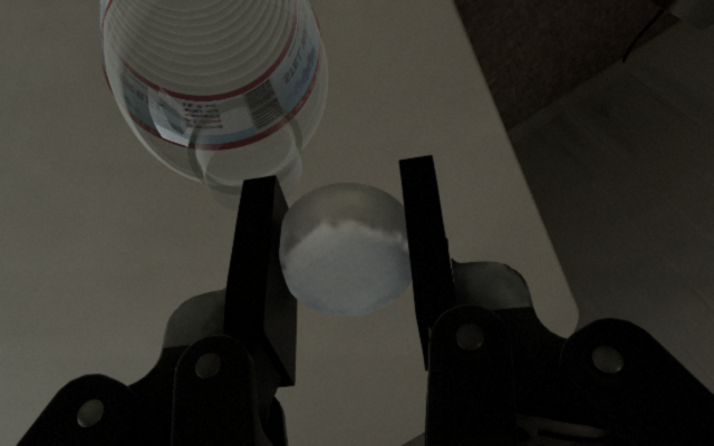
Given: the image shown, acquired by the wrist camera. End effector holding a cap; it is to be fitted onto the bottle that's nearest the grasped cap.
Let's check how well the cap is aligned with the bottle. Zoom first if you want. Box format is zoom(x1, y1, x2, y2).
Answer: zoom(110, 30, 470, 390)
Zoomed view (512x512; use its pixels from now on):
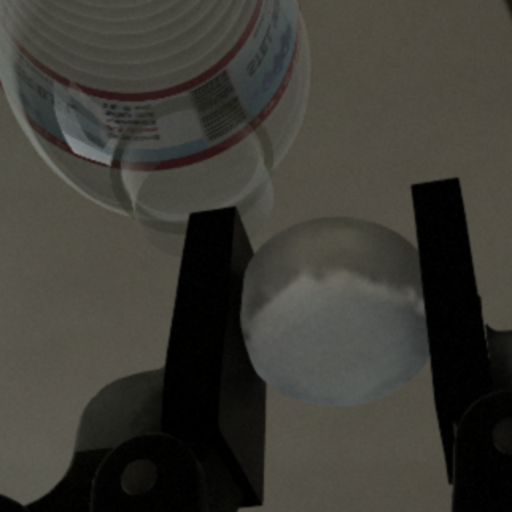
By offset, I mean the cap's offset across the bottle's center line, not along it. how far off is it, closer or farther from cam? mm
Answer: farther, 7.6 mm
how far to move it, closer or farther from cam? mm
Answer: closer, 7.6 mm
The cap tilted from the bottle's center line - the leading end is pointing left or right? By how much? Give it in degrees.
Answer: Right, 16 deg
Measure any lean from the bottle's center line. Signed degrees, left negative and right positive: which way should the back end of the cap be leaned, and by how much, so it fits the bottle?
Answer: +16°
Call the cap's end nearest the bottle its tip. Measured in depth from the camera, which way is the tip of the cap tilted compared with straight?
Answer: Away from the camera
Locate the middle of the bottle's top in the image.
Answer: (206, 205)
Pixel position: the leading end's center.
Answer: (337, 292)
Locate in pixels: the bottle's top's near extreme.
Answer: (181, 151)
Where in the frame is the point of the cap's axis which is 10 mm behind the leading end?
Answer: (337, 337)
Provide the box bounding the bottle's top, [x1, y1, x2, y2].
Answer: [134, 146, 274, 258]
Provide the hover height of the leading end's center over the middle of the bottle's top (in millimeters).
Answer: 21.2 mm
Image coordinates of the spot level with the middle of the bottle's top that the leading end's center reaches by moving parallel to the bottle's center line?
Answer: (299, 208)
